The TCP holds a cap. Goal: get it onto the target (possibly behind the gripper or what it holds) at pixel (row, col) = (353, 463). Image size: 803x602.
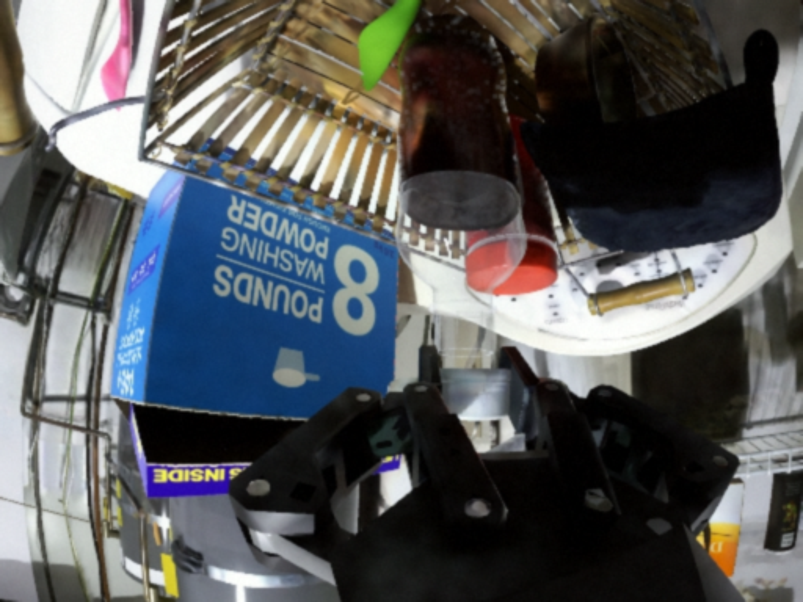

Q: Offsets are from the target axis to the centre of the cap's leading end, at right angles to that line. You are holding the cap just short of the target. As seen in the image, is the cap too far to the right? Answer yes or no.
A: Yes

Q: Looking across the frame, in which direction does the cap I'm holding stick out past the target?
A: To the right.

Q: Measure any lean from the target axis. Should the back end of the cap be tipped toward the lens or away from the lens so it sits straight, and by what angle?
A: Toward the lens, 4°

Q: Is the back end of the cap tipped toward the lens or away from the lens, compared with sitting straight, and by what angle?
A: Away from the lens, 4°
